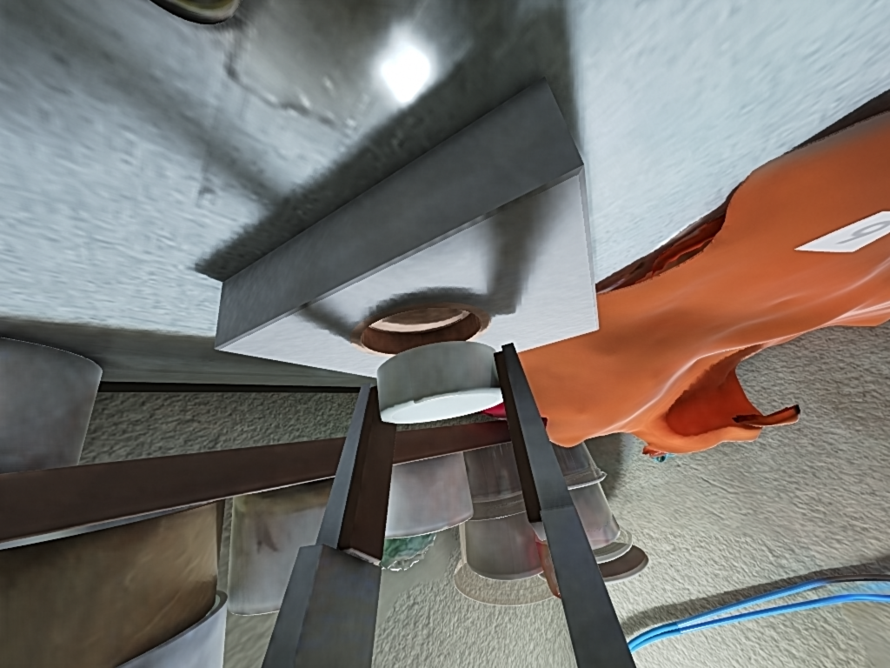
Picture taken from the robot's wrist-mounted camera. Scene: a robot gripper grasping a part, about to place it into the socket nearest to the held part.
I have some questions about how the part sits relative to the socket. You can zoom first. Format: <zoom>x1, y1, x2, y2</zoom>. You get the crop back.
<zoom>300, 240, 540, 480</zoom>
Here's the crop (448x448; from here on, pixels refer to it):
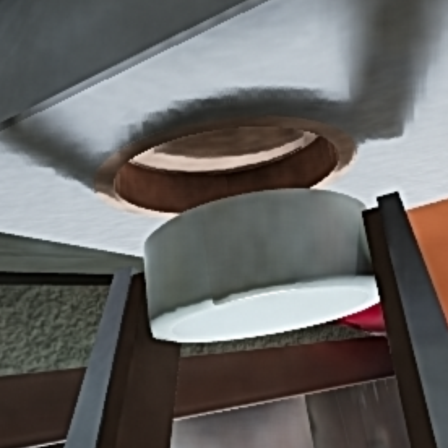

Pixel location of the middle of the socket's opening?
[229, 177]

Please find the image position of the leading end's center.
[257, 231]

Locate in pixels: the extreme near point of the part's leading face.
[253, 189]

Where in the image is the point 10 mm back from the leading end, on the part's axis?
[266, 284]

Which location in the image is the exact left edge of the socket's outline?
[117, 194]

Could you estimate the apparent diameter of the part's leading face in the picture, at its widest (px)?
227

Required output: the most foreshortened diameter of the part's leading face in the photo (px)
72

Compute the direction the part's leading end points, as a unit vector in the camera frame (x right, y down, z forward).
[-0.17, -0.90, 0.40]

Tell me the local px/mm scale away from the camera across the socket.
1.9

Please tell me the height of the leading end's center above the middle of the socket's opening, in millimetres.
11.5

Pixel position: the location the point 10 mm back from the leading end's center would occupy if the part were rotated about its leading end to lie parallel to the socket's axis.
[265, 285]

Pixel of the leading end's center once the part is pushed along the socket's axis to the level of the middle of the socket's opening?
[248, 174]

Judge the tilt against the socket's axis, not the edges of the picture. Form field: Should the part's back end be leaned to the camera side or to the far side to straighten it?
The back end should be leaned 3° to the far side.

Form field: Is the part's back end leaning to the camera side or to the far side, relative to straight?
The back end leans 3° to the camera side.

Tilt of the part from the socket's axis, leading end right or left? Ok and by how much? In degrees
1° left

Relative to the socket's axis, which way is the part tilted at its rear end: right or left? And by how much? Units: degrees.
1° right

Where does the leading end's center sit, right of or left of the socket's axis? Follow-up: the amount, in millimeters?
3.7 mm right

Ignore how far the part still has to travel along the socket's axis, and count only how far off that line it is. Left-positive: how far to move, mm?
3.7 mm
